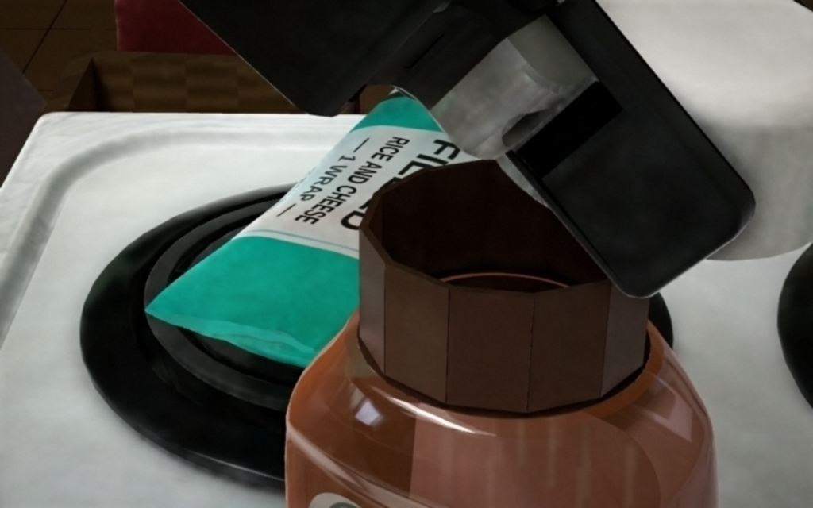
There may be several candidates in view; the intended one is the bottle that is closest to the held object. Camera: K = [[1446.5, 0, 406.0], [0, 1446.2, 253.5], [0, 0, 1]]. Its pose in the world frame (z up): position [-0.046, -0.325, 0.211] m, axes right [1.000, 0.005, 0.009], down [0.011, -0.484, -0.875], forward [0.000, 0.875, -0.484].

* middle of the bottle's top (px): (509, 221)
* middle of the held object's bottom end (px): (656, 161)
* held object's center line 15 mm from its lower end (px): (683, 75)
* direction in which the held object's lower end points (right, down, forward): [-0.18, 0.82, 0.54]
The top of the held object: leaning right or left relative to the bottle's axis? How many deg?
10° right
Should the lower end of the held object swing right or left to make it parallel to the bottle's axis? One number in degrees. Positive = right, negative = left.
10
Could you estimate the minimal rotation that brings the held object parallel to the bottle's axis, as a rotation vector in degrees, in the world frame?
[-4, -10, 0]
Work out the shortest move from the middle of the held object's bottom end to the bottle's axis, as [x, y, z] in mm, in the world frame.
[-21.9, 2.9, 0.0]
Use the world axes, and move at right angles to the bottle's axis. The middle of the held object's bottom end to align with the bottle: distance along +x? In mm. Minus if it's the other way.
-21.9
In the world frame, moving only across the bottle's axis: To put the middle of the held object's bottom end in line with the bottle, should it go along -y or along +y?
+y
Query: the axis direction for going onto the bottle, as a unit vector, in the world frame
[0.00, 0.00, -1.00]
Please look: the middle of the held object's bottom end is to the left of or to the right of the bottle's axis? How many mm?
22.1 mm right
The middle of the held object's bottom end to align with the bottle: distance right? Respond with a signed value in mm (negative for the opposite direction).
-22.1
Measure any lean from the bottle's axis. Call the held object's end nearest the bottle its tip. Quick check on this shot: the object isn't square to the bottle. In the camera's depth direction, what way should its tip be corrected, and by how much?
Toward the camera, 3°
